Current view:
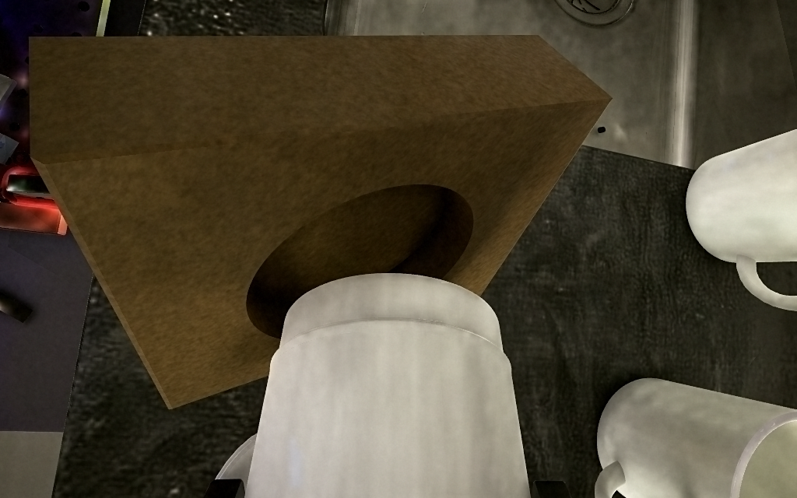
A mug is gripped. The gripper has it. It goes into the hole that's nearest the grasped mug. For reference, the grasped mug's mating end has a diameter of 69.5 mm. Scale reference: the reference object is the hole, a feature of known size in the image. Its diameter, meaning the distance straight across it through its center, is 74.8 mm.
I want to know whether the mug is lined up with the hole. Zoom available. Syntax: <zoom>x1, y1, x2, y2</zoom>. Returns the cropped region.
<zoom>210, 58, 650, 498</zoom>
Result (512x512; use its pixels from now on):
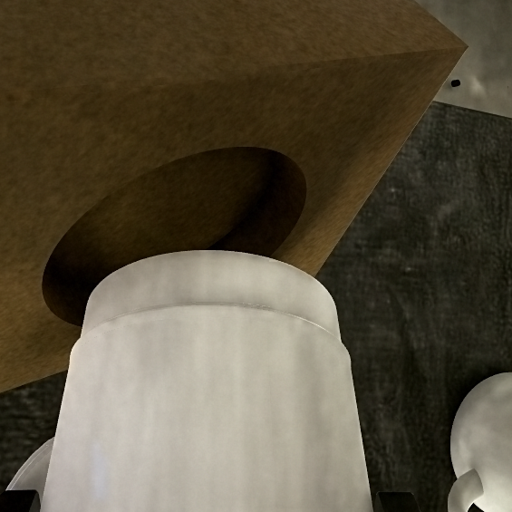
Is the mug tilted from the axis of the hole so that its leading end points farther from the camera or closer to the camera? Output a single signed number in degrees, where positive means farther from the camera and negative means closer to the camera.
10
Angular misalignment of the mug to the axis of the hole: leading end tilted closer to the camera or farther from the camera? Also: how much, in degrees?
10° farther
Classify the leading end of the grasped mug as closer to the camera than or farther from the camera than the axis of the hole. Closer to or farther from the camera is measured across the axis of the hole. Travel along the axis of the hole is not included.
Farther
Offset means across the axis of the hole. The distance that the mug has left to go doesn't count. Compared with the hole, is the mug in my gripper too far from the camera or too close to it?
It's too far from the camera.
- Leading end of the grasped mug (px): (211, 315)
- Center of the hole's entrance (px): (185, 251)
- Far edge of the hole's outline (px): (209, 299)
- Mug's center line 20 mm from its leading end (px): (210, 388)
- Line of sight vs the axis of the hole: 61°
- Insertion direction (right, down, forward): [-0.43, -0.75, 0.50]
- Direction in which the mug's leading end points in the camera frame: [0.01, -0.79, 0.61]
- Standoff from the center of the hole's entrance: 15.3 mm
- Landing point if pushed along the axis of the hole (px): (189, 270)
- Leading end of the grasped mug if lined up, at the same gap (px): (209, 298)
